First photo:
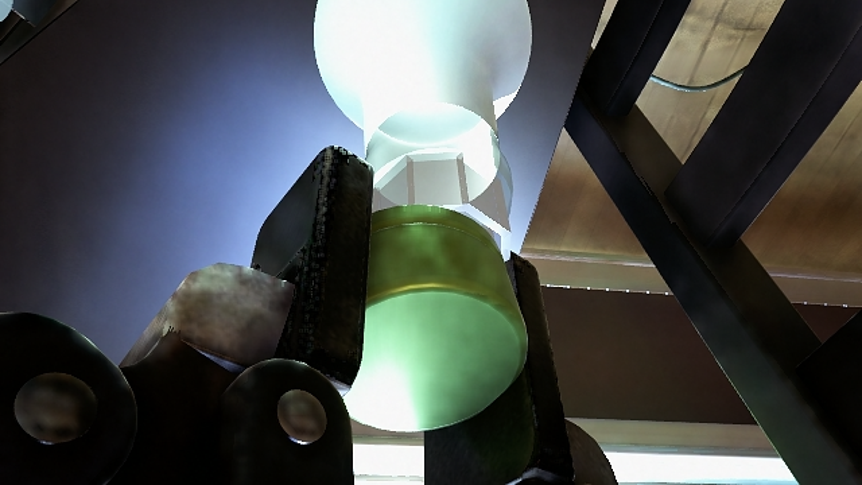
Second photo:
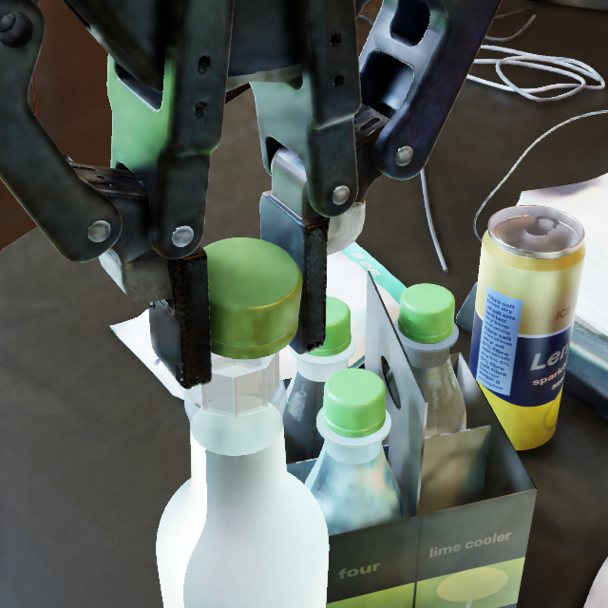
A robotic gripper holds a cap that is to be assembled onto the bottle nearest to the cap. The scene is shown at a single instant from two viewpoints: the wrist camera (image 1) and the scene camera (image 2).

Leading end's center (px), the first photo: (410, 283)
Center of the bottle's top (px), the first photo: (440, 258)
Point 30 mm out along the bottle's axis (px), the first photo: (455, 438)
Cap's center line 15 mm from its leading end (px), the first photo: (422, 360)
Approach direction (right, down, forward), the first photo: [-0.05, -0.69, 0.72]
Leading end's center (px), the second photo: (242, 321)
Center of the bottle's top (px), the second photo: (233, 349)
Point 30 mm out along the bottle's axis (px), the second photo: (227, 244)
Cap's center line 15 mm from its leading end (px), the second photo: (245, 274)
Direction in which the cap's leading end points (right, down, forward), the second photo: [-0.09, 0.75, 0.65]
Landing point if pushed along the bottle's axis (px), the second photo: (242, 339)
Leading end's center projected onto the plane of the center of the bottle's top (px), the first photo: (409, 256)
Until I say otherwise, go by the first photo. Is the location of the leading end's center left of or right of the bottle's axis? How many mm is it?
Left, 4.7 mm
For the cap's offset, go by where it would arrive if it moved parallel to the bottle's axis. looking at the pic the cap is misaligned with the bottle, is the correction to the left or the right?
to the right
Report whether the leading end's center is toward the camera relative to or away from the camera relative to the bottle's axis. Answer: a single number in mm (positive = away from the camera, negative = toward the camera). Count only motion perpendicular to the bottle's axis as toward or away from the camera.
-0.7
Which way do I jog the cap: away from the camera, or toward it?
away
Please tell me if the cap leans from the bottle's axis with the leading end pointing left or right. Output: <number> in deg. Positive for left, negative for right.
5
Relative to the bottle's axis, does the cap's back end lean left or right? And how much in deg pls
Right, 5 degrees
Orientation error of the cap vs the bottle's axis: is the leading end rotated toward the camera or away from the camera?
Away
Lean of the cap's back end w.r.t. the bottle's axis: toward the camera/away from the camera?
Toward
